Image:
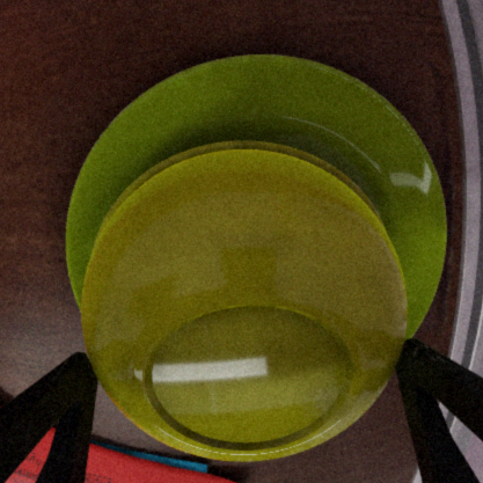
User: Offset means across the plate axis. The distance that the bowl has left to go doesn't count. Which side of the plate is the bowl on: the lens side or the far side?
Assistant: the far side

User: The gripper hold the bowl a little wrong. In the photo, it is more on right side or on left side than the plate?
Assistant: Left side

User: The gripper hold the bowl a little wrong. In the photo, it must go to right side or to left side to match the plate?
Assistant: Right side

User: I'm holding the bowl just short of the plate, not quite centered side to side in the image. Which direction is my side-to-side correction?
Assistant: Rightward.
